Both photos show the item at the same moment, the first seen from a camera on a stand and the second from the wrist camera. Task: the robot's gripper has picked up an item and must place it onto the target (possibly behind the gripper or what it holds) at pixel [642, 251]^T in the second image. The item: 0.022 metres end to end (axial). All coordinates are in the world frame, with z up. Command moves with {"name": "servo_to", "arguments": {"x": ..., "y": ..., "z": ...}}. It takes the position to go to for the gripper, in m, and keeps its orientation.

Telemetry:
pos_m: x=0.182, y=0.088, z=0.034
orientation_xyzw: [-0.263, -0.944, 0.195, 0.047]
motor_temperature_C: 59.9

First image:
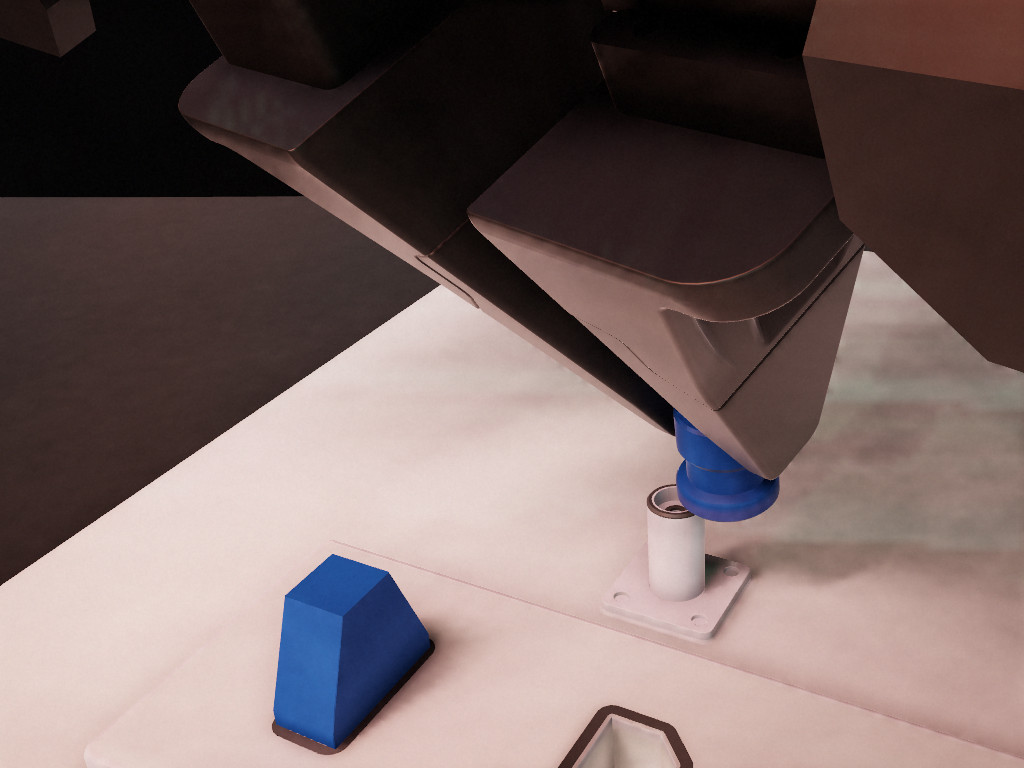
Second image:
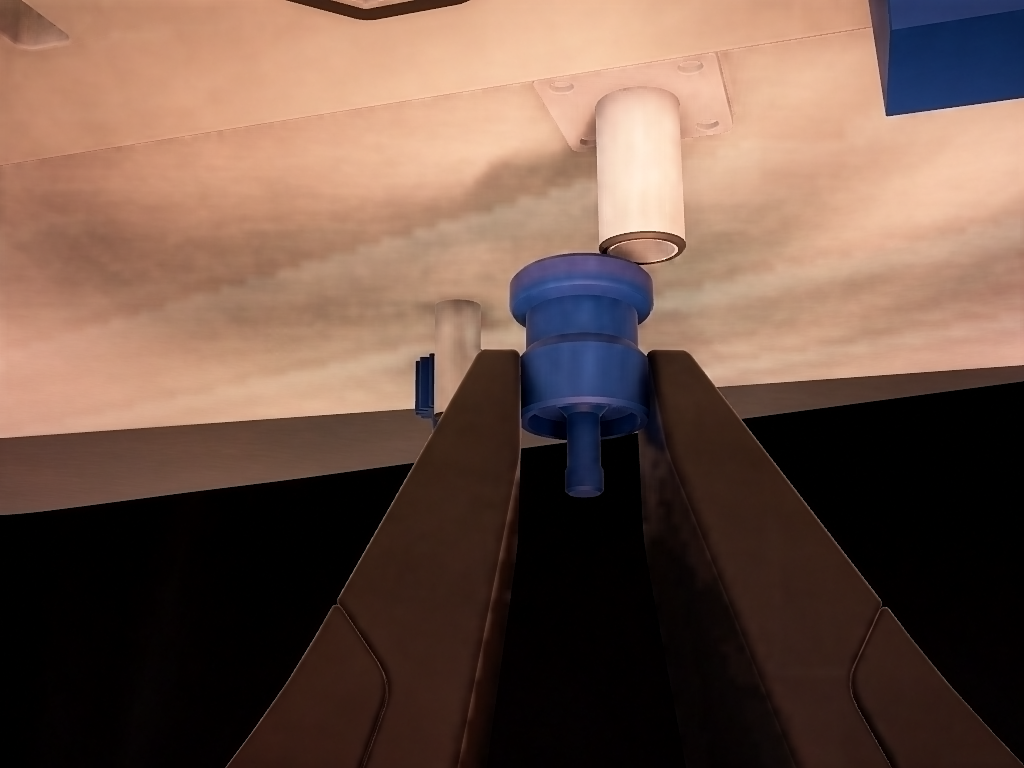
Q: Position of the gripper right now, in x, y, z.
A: x=0.182, y=0.088, z=0.034

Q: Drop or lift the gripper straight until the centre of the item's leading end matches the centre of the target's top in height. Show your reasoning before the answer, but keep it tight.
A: Now at x=0.182, y=0.088, z=0.034
Move by x=0.000, y=0.000, z=-0.002
x: 0.182 + 0.000 = 0.182
y: 0.088 + 0.000 = 0.088
z: 0.034 - 0.002 = 0.032
=> {"name": "servo_to", "arguments": {"x": 0.182, "y": 0.088, "z": 0.032}}
